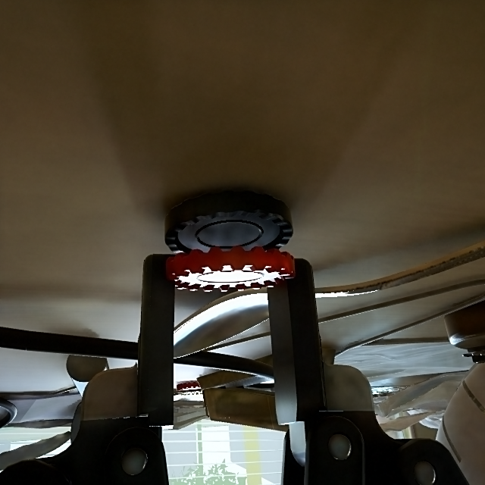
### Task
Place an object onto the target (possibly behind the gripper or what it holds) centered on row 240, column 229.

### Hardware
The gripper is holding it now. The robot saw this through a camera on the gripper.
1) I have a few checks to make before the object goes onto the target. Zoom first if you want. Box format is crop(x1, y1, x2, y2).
crop(120, 120, 340, 340)
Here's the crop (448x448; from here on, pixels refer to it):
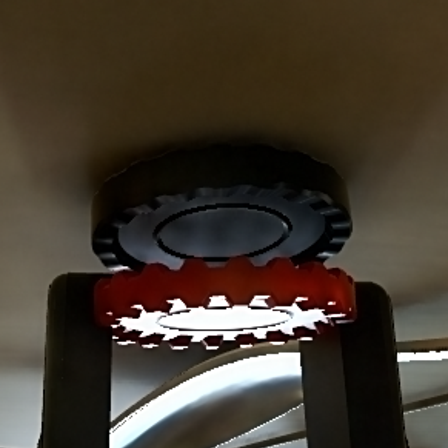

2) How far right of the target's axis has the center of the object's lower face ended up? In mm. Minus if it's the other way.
0

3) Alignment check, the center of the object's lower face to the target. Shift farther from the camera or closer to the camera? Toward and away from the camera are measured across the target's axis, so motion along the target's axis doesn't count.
Closer

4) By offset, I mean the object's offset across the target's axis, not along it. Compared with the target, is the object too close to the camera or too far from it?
Too far

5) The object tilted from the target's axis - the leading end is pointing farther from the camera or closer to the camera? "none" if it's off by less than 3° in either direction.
Closer

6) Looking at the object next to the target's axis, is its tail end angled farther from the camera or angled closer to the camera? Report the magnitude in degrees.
Farther, 9°

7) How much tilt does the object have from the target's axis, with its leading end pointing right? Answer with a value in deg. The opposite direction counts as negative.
+2

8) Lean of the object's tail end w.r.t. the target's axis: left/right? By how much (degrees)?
Left, 2°

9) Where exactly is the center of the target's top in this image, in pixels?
[223, 245]

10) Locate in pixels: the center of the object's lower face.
[223, 286]

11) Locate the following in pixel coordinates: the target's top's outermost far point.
[226, 291]

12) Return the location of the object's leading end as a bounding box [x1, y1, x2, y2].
[91, 255, 353, 310]

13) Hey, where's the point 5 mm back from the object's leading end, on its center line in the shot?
[224, 326]

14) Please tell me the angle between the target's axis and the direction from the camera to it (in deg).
67°

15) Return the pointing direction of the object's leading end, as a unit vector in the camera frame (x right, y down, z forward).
[-0.04, -0.97, 0.24]

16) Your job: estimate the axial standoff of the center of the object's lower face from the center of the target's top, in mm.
5 mm

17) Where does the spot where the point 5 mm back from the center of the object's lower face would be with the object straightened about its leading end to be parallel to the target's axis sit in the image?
[225, 325]

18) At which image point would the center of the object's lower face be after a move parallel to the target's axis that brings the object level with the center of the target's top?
[220, 251]
